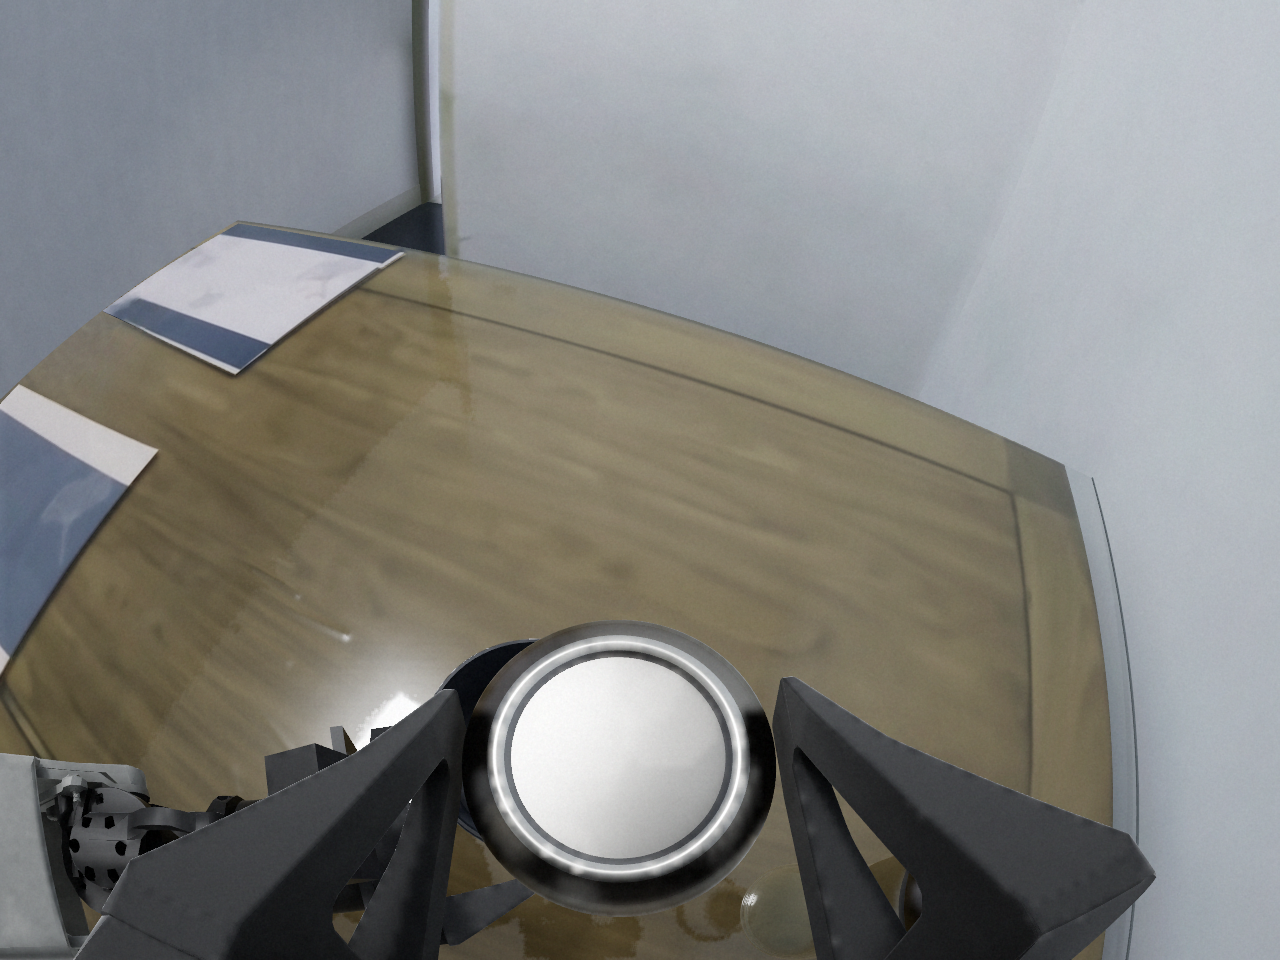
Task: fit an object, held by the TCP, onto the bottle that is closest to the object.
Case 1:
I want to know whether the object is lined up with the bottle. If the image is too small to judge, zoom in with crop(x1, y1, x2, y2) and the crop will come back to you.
crop(230, 280, 910, 960)
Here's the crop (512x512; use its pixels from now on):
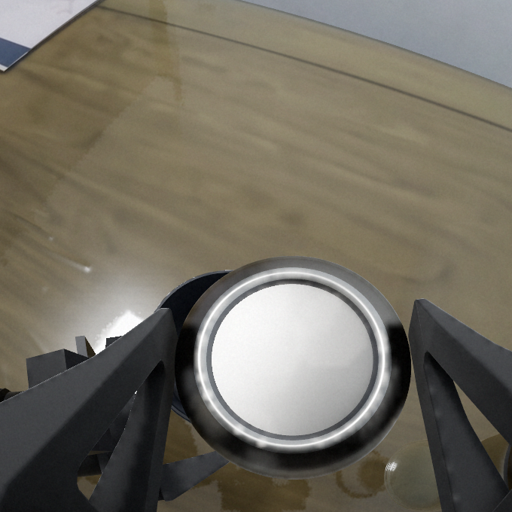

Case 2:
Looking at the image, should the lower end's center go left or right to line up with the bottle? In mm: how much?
left, 19.5 mm

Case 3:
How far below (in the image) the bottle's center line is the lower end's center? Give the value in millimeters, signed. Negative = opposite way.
11.3

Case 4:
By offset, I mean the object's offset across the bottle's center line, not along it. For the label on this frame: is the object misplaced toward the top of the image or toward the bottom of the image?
Bottom

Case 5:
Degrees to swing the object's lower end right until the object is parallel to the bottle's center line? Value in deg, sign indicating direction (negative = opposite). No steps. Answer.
-5

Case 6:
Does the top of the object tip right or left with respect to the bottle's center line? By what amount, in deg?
left, 5 deg
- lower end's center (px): (292, 366)
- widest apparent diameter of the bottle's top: 174 px
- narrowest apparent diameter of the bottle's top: 161 px
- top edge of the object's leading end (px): (294, 263)
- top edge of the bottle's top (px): (236, 268)
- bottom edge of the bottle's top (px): (223, 433)
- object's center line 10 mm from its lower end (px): (292, 358)
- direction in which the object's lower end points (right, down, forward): [-0.02, 0.65, 0.76]
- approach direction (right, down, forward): [-0.11, 0.66, 0.74]
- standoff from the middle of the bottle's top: 24.8 mm
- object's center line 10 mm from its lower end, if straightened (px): (295, 357)
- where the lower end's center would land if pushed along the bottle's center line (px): (287, 382)
